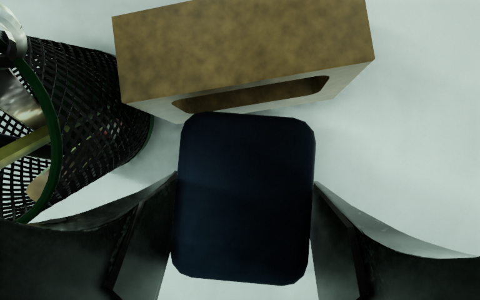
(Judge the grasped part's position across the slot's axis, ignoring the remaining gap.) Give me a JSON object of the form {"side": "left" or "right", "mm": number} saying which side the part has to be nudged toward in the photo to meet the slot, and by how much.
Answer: {"side": "right", "mm": 1.6}

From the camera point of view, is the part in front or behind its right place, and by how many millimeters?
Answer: Behind, 14.8 mm

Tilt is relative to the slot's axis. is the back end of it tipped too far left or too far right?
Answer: left

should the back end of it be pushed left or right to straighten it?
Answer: right
